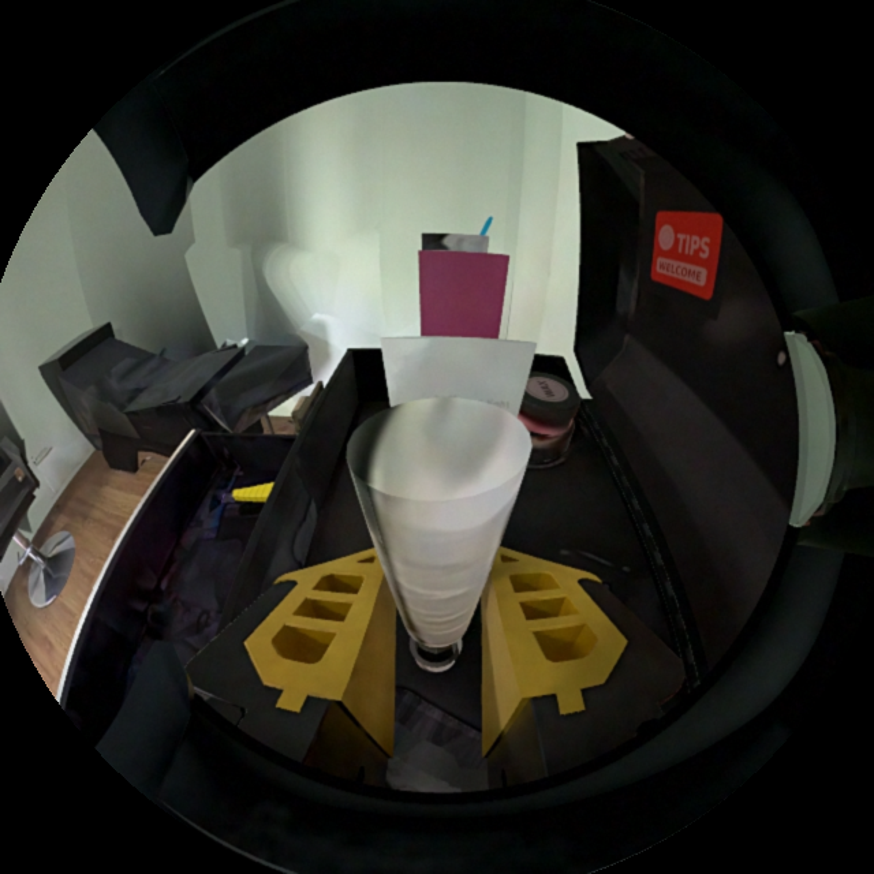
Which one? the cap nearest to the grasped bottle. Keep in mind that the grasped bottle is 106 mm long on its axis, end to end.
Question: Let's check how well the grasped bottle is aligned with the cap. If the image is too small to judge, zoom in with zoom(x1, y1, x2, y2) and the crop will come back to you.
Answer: zoom(350, 570, 490, 710)
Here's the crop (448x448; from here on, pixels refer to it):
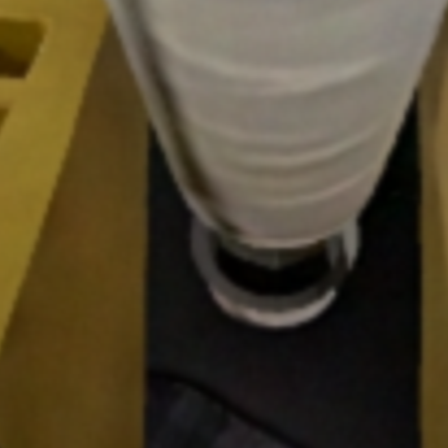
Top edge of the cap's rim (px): x=274, y=176
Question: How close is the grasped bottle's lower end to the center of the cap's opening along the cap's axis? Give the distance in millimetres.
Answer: Hard to tell from nearly end-on: probably 6 to 22 mm. A side view would settle it.
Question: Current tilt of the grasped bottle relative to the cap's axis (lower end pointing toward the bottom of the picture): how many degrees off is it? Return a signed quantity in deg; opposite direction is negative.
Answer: 3
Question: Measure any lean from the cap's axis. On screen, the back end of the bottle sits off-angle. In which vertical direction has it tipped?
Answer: Up
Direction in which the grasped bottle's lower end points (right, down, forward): [-0.01, 0.80, 0.60]
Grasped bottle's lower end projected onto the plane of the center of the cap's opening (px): x=273, y=224
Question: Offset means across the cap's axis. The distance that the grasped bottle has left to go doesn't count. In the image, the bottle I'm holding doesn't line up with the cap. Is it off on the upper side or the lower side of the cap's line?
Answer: upper
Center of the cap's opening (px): x=274, y=236
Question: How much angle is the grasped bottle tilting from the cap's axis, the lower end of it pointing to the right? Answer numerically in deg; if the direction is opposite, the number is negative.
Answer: 0
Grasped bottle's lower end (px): x=274, y=210
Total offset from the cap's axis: 1.8 mm
